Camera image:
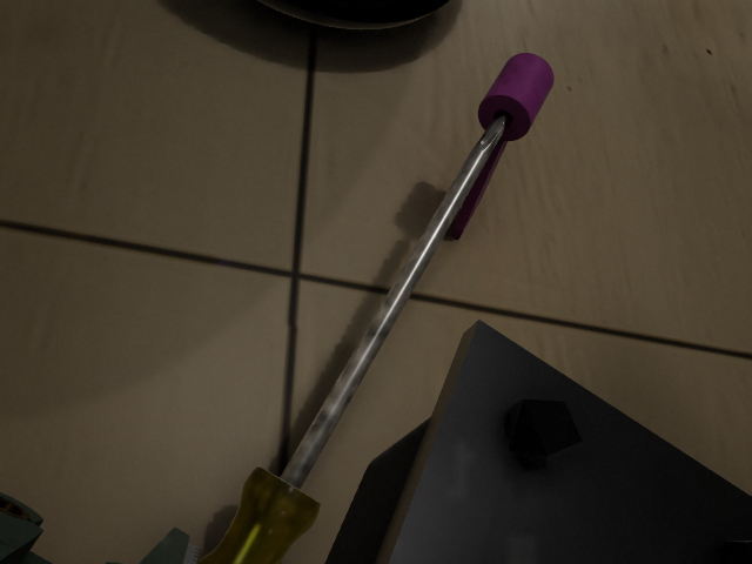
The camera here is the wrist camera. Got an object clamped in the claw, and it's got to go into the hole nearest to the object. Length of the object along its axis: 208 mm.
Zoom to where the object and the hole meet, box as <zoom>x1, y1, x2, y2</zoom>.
<zoom>400, 60, 520, 180</zoom>
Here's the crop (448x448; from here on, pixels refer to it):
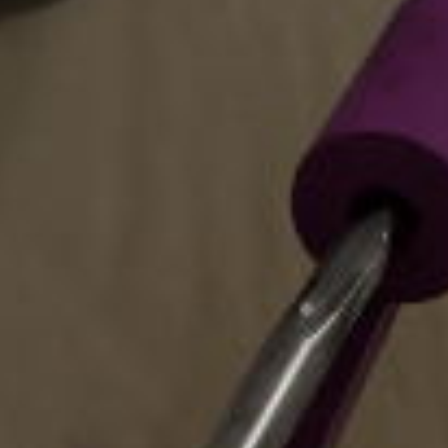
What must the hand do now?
Swing the object's rear end 14 degrees toward the camera, pivoting on its leading end. Move the object 1.6 mm away from the camera. Then guide it straight in.
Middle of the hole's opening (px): [385, 219]
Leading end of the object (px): [386, 212]
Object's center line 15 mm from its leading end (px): [307, 349]
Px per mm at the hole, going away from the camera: 9.6
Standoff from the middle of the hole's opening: 1.1 mm
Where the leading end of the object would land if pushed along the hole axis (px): [391, 205]
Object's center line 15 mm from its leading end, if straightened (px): [322, 322]
